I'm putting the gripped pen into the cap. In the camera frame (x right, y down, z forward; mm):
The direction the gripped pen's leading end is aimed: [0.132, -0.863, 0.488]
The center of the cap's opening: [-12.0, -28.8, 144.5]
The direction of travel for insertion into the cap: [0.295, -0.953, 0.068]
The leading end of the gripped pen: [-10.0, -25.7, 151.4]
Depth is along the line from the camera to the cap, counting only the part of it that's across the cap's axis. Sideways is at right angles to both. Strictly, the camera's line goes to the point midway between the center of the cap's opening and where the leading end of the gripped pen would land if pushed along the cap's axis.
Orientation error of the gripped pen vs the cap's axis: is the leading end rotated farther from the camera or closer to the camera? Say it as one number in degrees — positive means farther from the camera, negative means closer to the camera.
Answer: 26.3
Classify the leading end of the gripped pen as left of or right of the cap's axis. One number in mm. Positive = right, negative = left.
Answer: 3.6
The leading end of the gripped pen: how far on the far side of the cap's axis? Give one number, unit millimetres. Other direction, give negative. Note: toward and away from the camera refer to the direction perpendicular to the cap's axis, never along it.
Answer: 6.6
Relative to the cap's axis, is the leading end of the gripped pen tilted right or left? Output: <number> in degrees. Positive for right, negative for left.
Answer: -4.2
